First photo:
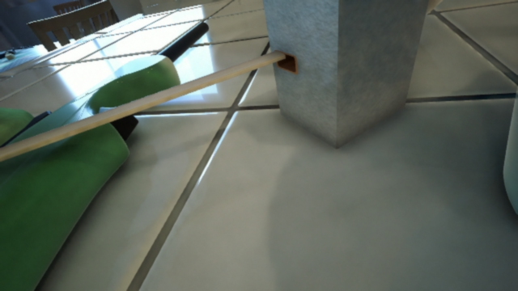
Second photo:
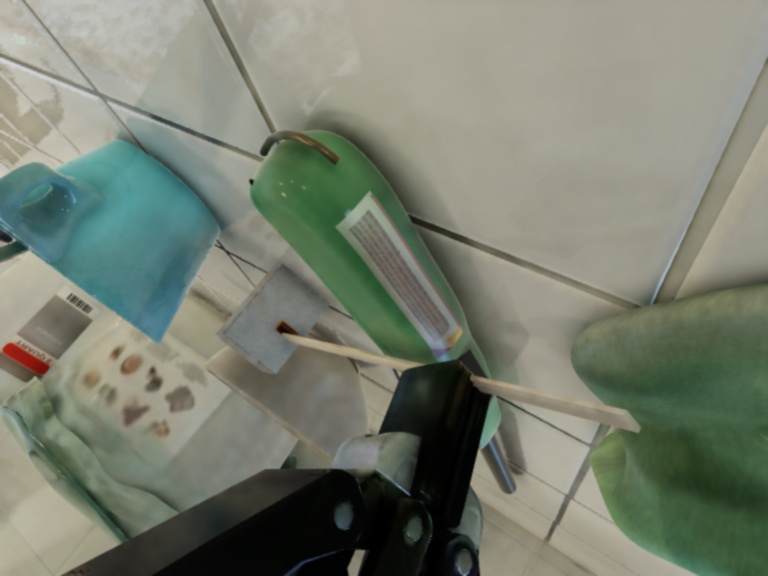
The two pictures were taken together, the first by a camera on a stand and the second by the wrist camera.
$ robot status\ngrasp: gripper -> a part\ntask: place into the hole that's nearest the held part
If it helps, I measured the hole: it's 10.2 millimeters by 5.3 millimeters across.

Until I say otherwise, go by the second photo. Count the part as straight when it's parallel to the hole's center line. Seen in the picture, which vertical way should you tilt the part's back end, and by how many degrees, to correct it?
Up, 6°
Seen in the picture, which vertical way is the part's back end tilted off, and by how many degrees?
Down, 6°
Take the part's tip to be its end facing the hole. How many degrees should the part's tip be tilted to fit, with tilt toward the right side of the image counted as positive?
8°
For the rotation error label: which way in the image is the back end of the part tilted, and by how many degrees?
Right, 8°
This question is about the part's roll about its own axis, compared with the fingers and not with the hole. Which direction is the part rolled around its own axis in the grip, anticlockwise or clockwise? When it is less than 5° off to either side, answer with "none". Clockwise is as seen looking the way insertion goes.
none
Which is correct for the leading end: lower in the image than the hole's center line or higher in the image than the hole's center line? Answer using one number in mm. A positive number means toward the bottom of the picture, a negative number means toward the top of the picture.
2.9
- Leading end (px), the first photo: (281, 54)
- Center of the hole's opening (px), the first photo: (285, 61)
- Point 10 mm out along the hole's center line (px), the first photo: (261, 73)
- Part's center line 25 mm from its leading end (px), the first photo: (210, 79)
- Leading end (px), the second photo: (286, 337)
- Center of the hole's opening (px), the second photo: (287, 331)
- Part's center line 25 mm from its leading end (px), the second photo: (307, 342)
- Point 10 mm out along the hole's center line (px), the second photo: (292, 331)
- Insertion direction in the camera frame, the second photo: [-0.41, 0.10, 0.91]
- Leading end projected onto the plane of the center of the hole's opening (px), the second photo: (286, 337)
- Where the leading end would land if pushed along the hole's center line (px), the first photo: (282, 53)
